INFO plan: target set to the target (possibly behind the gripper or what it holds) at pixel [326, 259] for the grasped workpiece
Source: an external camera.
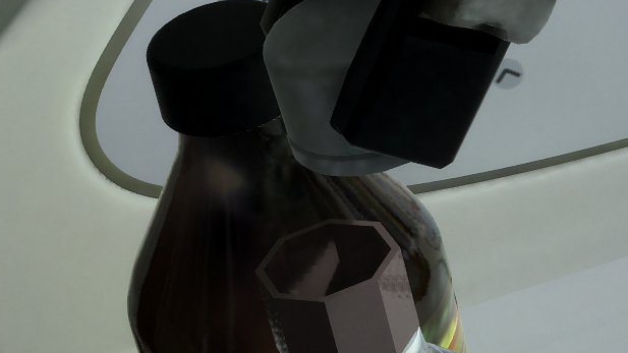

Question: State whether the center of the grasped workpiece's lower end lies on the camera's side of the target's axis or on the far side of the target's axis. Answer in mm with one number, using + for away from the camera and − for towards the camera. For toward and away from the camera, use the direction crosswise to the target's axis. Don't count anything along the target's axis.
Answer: -1

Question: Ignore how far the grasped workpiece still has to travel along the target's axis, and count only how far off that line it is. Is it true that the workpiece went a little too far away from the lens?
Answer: No

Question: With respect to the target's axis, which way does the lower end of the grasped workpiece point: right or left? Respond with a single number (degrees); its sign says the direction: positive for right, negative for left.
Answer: 4

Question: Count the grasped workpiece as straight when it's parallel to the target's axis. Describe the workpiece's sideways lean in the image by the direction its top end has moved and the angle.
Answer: Left, 4°

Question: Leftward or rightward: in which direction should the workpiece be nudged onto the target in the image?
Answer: Leftward

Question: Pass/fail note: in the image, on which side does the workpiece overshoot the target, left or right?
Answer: Right

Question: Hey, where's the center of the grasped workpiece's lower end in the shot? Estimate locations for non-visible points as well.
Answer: (379, 123)

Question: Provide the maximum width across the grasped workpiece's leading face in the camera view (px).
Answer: 184 px

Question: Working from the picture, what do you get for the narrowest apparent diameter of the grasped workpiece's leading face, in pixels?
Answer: 93 px

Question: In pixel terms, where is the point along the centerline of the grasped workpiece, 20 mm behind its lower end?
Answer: (347, 24)

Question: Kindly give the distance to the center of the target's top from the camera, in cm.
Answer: 49.2 cm

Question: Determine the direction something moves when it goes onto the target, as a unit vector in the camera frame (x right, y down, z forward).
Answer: [0.24, 0.82, 0.52]

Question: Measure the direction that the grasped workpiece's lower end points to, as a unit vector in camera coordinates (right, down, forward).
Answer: [0.30, 0.81, 0.51]

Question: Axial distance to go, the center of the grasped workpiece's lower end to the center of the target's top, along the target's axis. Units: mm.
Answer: 25 mm

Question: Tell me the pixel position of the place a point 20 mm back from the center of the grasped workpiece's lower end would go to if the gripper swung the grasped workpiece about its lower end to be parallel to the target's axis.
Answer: (354, 22)
